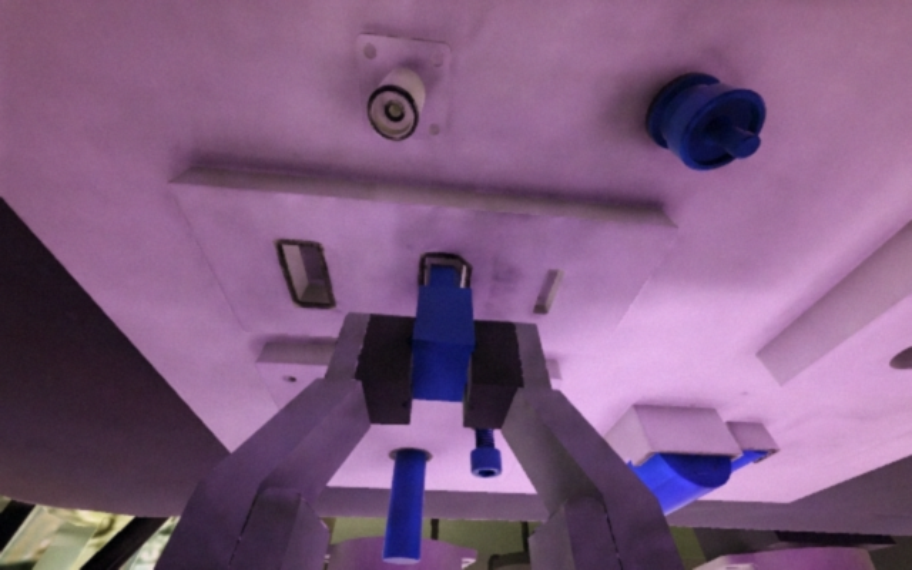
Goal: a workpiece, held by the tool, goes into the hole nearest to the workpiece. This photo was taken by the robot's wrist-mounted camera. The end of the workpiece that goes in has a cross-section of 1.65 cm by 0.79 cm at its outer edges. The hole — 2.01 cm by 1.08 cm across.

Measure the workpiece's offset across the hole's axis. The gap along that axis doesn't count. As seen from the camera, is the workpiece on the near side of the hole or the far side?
near

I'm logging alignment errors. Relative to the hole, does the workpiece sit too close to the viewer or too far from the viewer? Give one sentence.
It sits too close to the viewer.
